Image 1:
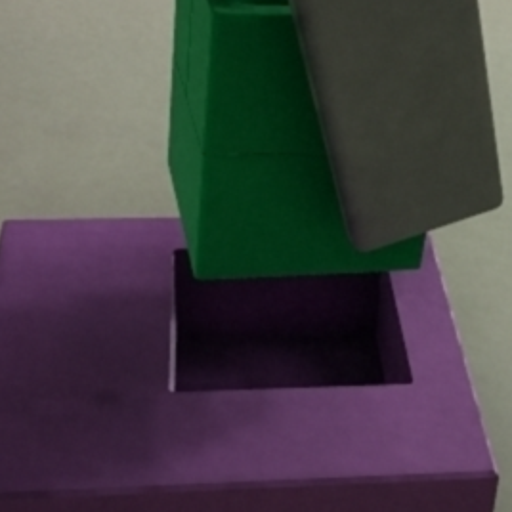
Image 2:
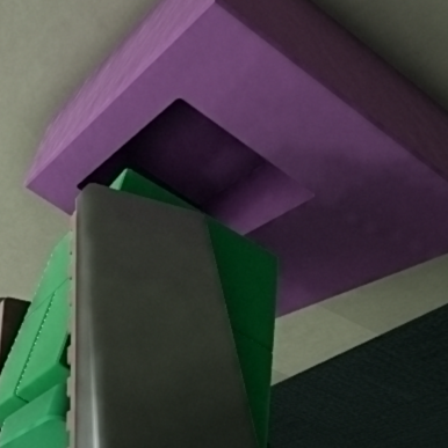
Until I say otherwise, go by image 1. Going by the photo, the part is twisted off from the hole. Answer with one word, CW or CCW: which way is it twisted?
CCW

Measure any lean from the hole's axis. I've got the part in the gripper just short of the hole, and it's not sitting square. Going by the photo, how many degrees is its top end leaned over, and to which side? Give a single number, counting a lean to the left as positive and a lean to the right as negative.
-3.7°

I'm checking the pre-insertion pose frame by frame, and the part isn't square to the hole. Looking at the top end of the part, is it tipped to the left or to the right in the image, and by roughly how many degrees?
To the right, about 3.7°

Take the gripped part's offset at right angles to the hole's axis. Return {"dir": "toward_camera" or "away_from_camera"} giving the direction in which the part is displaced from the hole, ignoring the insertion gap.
{"dir": "away_from_camera"}

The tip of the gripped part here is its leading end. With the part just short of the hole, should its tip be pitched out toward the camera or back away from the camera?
Back away from the camera
